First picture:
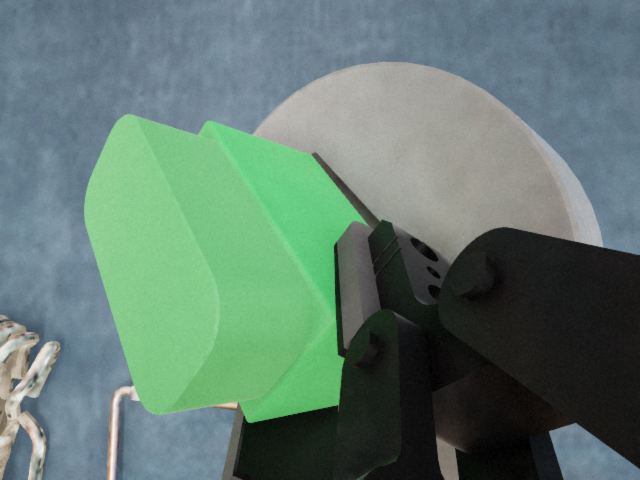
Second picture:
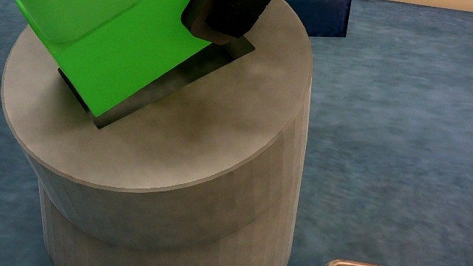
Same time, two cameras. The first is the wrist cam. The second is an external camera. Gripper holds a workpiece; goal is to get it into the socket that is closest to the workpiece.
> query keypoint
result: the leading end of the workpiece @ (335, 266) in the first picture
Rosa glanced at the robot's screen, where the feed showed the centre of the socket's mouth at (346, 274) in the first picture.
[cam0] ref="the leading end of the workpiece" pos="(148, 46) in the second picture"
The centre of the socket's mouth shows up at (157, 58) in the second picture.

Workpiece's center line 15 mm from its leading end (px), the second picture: (136, 19)
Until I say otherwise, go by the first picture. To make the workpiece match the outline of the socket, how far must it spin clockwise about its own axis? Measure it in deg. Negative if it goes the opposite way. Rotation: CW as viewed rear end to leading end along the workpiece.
1
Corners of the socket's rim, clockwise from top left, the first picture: (314, 150), (477, 325), (382, 413), (253, 237)
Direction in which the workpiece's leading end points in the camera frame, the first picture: [0.68, 0.12, 0.72]
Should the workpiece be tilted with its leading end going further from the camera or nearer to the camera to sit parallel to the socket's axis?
Further
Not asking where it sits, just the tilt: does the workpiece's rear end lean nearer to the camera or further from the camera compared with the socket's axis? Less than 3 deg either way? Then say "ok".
Further
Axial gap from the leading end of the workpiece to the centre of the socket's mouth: 6.1 mm
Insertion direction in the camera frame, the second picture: [0.05, 0.60, 0.80]
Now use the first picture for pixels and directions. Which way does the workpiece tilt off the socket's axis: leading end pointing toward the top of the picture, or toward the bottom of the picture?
Down
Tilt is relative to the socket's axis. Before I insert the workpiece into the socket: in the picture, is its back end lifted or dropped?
Lifted
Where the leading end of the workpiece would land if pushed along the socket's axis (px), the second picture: (151, 57)
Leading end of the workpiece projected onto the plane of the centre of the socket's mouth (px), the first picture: (347, 266)
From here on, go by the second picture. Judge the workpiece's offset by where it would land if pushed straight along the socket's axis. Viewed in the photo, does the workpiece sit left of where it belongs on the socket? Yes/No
Yes
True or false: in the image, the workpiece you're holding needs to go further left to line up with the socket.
False
